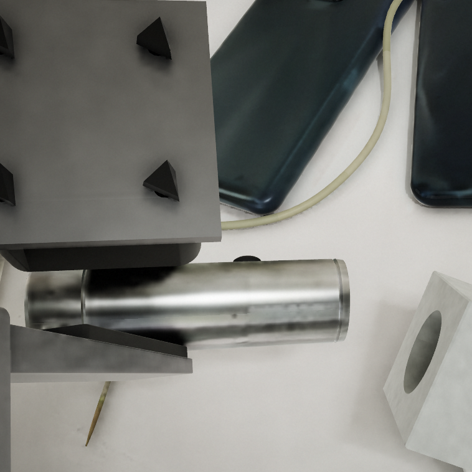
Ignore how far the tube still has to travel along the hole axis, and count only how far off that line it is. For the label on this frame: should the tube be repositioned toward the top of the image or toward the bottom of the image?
Bottom

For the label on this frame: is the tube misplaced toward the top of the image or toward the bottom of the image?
Top

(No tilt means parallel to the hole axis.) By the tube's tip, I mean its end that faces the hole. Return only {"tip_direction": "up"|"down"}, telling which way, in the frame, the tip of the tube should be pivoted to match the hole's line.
{"tip_direction": "down"}

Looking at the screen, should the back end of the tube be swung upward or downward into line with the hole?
upward

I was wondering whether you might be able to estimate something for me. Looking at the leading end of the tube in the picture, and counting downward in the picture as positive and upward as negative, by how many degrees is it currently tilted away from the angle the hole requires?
-21°

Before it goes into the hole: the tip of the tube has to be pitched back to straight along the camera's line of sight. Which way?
Toward the lens
